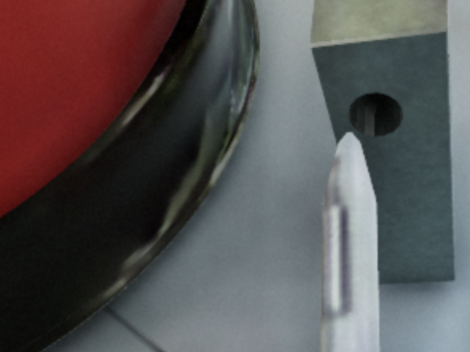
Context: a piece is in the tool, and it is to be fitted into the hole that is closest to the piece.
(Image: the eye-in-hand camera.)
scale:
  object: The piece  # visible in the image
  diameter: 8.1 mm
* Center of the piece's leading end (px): (349, 134)
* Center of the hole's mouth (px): (375, 115)
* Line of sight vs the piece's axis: 45.7°
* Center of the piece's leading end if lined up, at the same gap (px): (374, 134)
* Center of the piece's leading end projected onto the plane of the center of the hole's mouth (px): (350, 115)
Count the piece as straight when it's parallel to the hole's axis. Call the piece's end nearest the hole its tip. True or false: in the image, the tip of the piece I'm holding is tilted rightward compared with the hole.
False
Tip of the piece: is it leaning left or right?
Left.
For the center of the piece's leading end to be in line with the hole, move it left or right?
Right
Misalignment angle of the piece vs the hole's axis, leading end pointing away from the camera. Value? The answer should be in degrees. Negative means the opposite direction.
-0.5
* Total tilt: 3.1°
